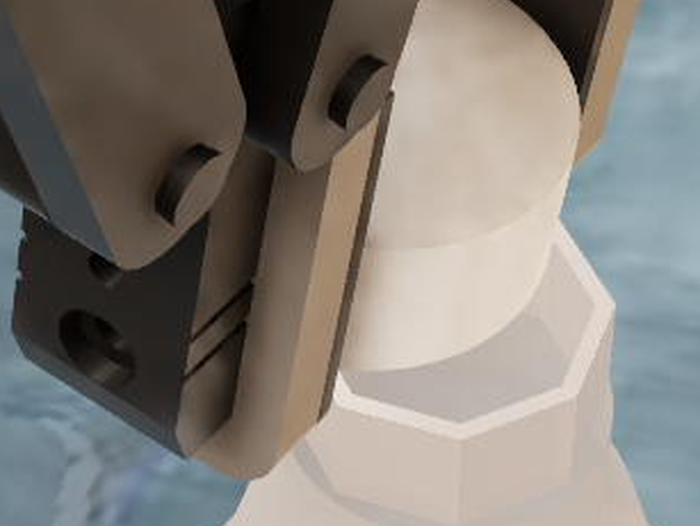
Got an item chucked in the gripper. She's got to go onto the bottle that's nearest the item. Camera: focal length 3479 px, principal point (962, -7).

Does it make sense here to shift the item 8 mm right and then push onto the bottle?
No. Tilt the item's back end 6.9° left, pivoting on its leading end. Then make that move, and guide it straight on.
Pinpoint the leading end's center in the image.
(348, 214)
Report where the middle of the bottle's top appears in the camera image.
(451, 310)
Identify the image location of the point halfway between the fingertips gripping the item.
(331, 195)
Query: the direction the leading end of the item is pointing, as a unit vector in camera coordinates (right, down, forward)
[-0.25, 0.72, 0.65]
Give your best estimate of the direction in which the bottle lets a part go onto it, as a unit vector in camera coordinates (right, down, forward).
[-0.13, 0.71, 0.69]
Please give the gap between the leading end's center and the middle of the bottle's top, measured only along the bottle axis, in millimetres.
10 mm
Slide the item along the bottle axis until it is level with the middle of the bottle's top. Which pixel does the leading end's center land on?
(347, 303)
